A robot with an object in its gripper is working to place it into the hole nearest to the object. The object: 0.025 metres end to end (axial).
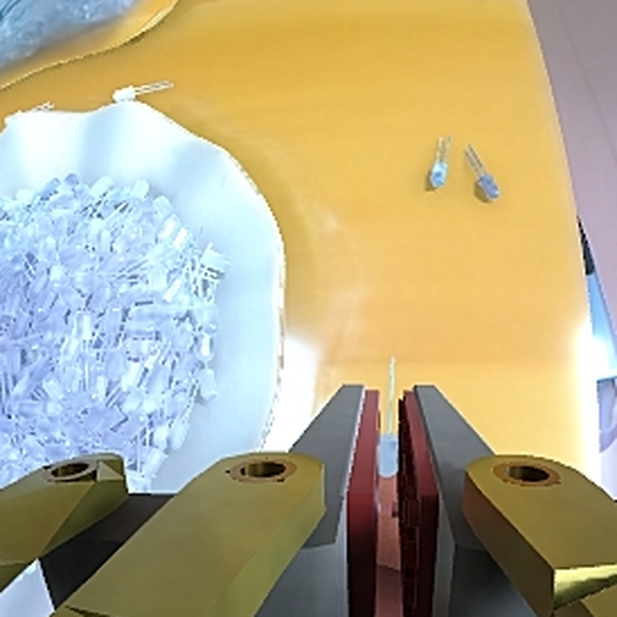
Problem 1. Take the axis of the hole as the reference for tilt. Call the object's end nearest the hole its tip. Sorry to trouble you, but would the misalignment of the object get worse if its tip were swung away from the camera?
No
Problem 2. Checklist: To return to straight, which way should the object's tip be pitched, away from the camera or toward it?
The tip should be pitched 4° away from the camera.
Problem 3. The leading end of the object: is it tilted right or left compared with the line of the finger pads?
Left
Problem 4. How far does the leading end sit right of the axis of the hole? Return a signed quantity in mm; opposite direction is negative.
-2.0
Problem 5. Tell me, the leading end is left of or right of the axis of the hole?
Left
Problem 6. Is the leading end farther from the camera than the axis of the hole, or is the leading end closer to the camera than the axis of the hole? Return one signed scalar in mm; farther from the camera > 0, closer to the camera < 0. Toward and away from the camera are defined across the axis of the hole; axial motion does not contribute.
-6.4
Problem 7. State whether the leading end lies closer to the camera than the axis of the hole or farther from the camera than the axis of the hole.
Closer
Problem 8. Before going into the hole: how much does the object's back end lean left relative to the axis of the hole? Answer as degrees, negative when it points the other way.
1
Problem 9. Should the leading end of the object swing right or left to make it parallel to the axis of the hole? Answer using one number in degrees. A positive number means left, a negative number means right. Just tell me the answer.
1
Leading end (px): (386, 476)
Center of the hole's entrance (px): (393, 508)
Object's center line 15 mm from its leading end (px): (390, 406)
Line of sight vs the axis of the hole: 61°
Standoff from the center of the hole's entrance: 11.2 mm
